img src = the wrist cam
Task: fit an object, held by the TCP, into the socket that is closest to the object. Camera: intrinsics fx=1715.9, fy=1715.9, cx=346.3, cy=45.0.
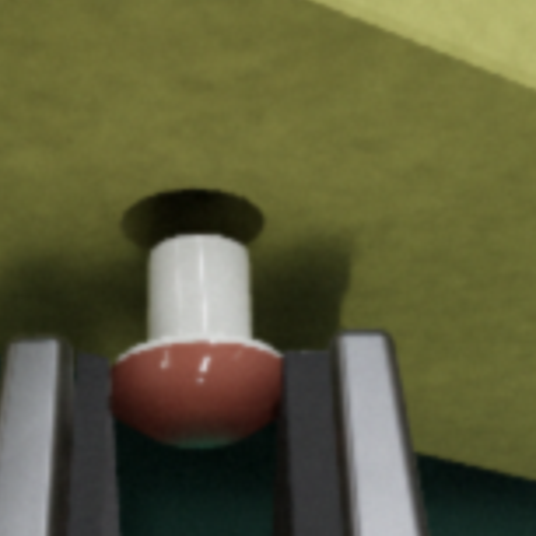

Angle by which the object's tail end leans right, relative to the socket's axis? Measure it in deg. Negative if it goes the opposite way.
0
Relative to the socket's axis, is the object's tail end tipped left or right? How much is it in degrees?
0°
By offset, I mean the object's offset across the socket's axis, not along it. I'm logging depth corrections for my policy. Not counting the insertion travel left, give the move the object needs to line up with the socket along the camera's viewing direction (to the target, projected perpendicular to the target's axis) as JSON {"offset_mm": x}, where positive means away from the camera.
{"offset_mm": 1.5}
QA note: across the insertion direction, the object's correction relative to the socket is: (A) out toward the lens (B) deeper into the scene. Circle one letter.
B
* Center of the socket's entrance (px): (192, 223)
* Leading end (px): (199, 257)
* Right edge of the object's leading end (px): (249, 256)
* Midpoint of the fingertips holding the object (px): (200, 470)
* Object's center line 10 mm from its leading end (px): (200, 395)
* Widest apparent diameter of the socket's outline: 143 px
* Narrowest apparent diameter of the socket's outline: 67 px
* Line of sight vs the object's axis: 63°
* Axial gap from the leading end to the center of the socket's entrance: 3.4 mm
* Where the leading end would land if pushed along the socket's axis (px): (198, 213)
